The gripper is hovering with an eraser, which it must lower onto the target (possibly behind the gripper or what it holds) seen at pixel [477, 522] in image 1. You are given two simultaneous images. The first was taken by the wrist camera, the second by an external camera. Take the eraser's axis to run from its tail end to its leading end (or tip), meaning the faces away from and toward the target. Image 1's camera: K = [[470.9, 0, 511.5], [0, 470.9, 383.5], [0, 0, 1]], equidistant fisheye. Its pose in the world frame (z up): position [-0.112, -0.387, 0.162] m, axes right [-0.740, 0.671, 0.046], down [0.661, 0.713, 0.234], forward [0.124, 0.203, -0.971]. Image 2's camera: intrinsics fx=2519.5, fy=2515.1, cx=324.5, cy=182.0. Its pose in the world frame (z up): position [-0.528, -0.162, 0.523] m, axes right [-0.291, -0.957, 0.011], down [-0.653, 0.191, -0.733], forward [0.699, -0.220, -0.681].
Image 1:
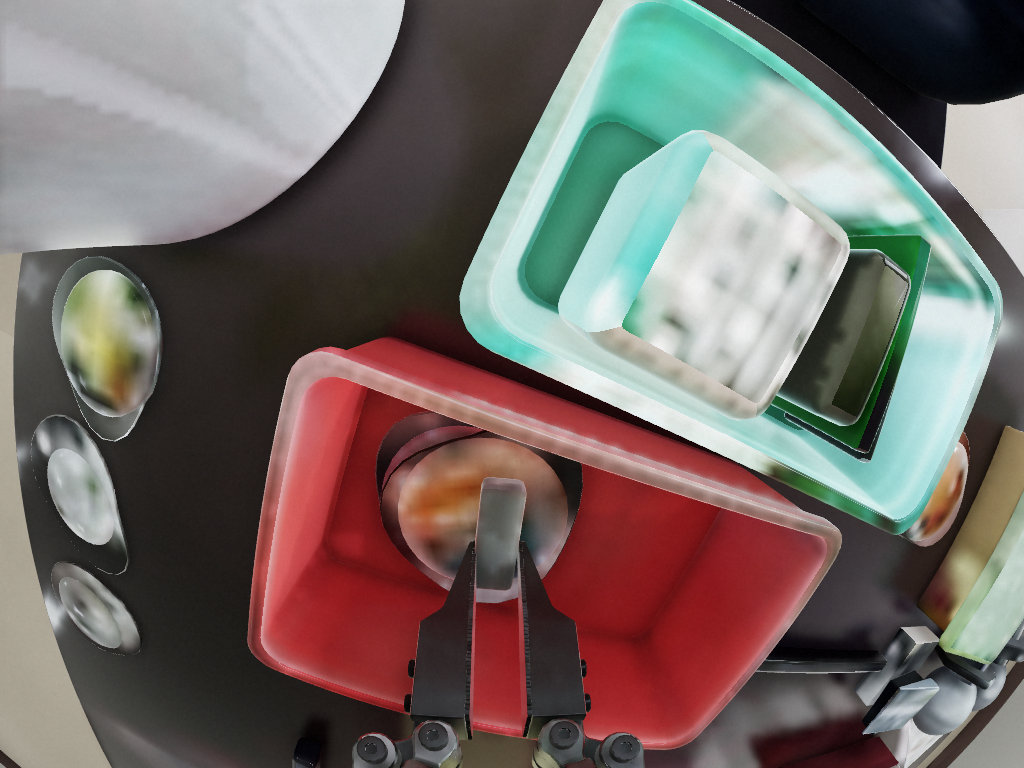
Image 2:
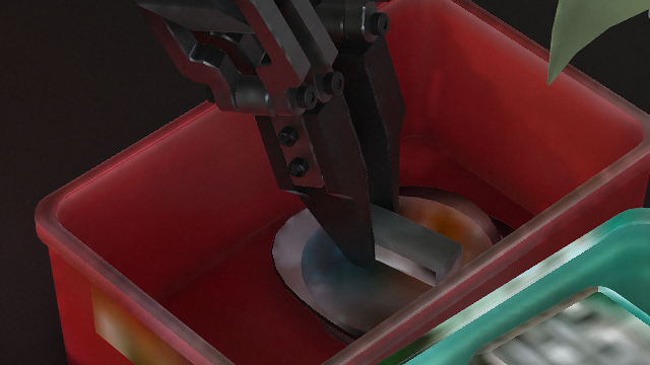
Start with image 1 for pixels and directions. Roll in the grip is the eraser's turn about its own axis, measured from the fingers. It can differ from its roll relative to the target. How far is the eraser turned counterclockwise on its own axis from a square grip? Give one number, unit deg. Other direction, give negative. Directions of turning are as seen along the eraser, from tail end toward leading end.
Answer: -6
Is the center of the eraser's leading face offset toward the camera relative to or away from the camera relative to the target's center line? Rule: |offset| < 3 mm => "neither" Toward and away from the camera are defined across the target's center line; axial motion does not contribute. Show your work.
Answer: Image 1: leading end at x=497, y=528, target at x=477, y=522
Image 2: leading end at x=396, y=253, target at x=403, y=252
Let g be the gap along the axis, d the offset away from image 1's camera, and s the offset to the right in image 1
s ≈ 6.0 mm
In image 1 it looks 1.8 mm out along the axis: 0.51 g + 0.86 d - 0.03 s = 1.8
In image 2 it looks -0.4 mm out along the axis: 0.71 g + 0.28 d - 0.64 s = -0.4
Solving: g = 5.1 mm, d = -0.7 mm
=> neither
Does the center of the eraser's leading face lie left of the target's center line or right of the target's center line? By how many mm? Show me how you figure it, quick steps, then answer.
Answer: Leading end at x=497, y=528, target at x=477, y=522
Gap along the axis ≈ 5.1 mm
Pushed straight on, it lands at x=496, y=520
Its miss has a component of 19.1 px right
Scale that way ≈ 3.18 px/mm
Offset = 19.1 / 3.18 = 6.0 mm
=> Right, 6.0 mm
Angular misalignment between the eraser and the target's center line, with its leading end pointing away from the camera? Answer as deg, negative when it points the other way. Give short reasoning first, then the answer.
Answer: If it were straight, the eraser would be seen about 31° from end-on
It's seen about 30° from end-on
Its tail end leans 31 - 30 = 1° toward the camera, so its leading end points away from the camera
=> 1
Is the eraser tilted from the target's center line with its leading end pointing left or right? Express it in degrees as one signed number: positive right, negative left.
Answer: 0
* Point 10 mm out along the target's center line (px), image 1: x=477, y=538
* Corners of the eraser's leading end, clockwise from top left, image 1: x=483, y=474, x=524, y=478, x=509, y=577, x=471, y=573
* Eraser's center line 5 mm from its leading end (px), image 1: x=497, y=537
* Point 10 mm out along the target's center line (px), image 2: x=404, y=226
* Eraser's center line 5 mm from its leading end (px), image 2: x=397, y=240
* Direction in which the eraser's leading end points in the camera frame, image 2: [-0.03, 0.72, 0.69]
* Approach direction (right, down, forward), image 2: [-0.01, 0.73, 0.68]
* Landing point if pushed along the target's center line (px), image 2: x=395, y=266
